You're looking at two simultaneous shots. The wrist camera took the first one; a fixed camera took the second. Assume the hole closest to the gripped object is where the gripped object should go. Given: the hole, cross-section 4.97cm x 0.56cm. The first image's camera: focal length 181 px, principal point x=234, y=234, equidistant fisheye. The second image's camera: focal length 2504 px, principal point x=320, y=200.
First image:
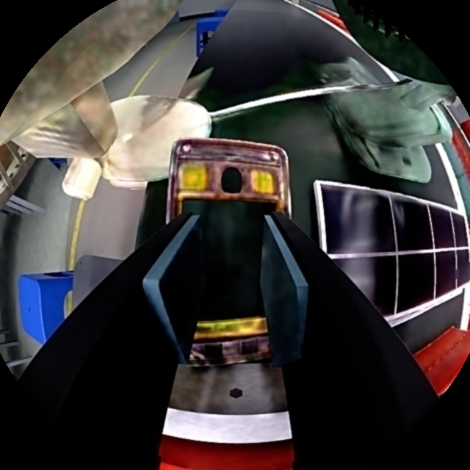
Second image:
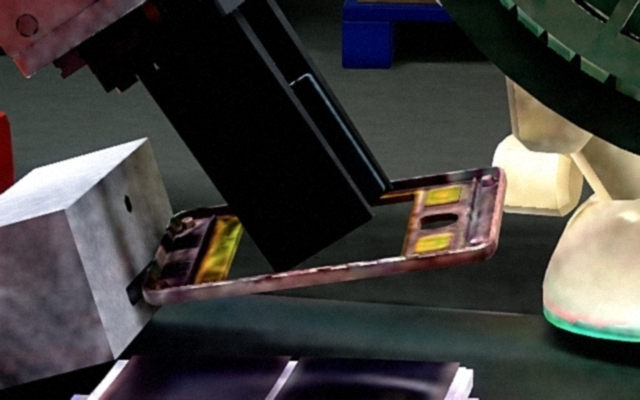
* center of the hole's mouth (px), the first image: x=236, y=359
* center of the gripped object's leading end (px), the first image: x=232, y=360
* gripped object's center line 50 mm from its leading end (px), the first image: x=231, y=252
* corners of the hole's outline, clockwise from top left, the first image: x=186, y=353, x=287, y=353, x=289, y=360, x=183, y=360
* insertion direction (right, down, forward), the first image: [0.01, 0.99, 0.11]
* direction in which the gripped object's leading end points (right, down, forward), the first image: [0.00, 1.00, -0.01]
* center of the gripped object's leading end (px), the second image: x=157, y=259
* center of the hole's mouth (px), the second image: x=151, y=273
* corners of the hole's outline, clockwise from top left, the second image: x=169, y=241, x=175, y=260, x=132, y=308, x=125, y=288
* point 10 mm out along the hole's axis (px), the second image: x=185, y=264
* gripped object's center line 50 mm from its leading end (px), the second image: x=335, y=234
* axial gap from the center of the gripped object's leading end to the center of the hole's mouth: 2.6 mm
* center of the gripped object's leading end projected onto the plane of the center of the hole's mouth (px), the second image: x=149, y=261
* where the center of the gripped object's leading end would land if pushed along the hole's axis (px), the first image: x=232, y=364
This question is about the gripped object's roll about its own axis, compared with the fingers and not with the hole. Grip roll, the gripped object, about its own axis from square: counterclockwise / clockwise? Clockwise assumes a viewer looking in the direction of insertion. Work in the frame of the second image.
counterclockwise
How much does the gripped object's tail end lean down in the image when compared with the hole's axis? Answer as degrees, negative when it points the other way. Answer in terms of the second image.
7
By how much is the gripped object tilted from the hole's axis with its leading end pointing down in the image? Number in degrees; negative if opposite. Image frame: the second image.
-7
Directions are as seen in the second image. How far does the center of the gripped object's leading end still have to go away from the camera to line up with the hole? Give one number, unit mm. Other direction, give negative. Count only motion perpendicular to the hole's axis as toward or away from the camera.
-1.2
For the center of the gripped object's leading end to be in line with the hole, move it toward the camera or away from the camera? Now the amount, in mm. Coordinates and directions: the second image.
toward, 1.2 mm
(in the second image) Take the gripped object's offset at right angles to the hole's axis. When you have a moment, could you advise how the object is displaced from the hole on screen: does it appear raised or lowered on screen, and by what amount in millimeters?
Raised, 3.4 mm
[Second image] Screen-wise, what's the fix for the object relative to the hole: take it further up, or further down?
Take it further down on the screen.
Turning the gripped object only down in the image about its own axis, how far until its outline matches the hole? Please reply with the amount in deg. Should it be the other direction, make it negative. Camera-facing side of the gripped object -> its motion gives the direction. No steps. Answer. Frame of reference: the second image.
-13
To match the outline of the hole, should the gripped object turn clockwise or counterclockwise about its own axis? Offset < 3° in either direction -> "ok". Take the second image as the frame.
clockwise
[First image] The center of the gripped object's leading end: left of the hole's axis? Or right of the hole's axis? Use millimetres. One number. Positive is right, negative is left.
-1.9
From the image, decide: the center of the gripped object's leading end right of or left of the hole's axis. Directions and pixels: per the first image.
left
